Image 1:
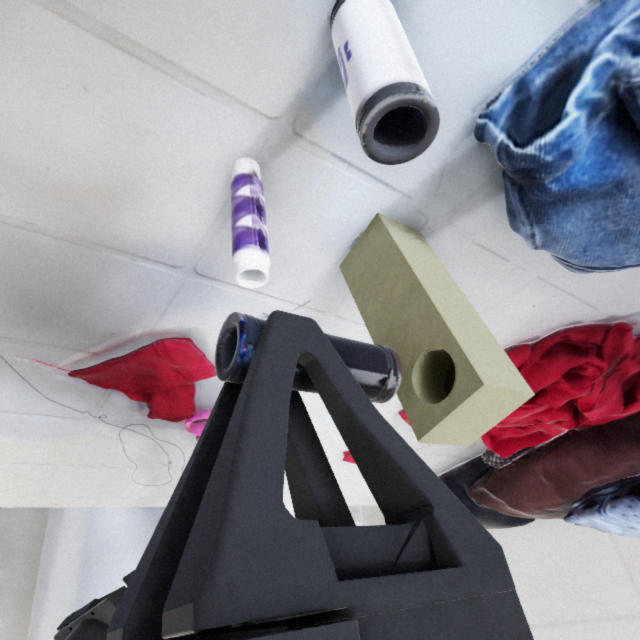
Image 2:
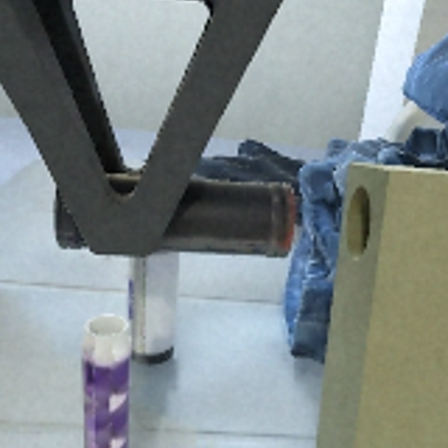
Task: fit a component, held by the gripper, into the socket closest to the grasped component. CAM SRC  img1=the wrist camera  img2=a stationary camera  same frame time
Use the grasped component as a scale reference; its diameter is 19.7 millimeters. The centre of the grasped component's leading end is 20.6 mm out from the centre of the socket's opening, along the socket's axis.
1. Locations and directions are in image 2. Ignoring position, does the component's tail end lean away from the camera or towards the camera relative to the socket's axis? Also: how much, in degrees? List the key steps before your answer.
If it were straight, the component would be seen about 79° from end-on
It's seen about 79° from end-on
Its tail end leans 79 - 79 = 0°
=> 0°

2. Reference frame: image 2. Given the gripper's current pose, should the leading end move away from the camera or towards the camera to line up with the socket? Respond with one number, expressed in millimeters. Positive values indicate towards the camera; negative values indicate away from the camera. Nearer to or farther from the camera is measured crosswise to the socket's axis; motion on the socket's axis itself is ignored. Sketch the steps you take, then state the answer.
Image 2: leading end at (287, 221), socket at (357, 222)
Image 1: leading end at (382, 374), socket at (432, 375)
Let g be the gap along the axis, d the offset away from image 2's camera, and s the offset downward in image 2
s ≈ 1.0 mm
In image 2 it looks 18.2 mm out along the axis: 0.95 g + 0.31 d = 18.2
In image 1 it looks 3.1 mm across the axis (down is positive): -0.82 d - 0.58 s = 3.1
Solving: g = 20.6 mm, d = -4.5 mm
=> -4.5

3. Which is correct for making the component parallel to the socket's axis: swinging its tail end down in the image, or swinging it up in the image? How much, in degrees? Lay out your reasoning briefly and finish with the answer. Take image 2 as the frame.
Leading end at (287, 221)
50 mm back along its center line: (92, 210)
If it were straight, that would be at (92, 207)
The difference has a component of 3.7 px down in the image
At about 3.97 px/mm, that's 3.7 / 3.97 = 0.9 mm
Its tail end leans asin(0.9 / 50) = 1° that way, so its leading end points up in the image
=> Up, 1°

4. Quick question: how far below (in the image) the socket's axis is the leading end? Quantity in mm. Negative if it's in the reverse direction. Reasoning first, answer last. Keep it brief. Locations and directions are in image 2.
Leading end at (287, 221), socket at (357, 222)
Gap along the axis ≈ 20.6 mm
Pushed straight in, it lands at (362, 227)
Its miss has a component of 3.7 px down in the image
Scale that way ≈ 3.67 px/mm
Offset = 3.7 / 3.67 = 1.0 mm
=> 1.0
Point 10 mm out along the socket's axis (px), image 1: (413, 371)
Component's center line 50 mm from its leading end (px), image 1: (250, 350)
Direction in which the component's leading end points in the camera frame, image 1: [0.83, 0.20, 0.51]
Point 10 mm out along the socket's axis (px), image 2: (322, 220)
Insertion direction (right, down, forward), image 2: [0.99, 0.07, 0.12]
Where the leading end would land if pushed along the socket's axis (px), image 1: (424, 382)
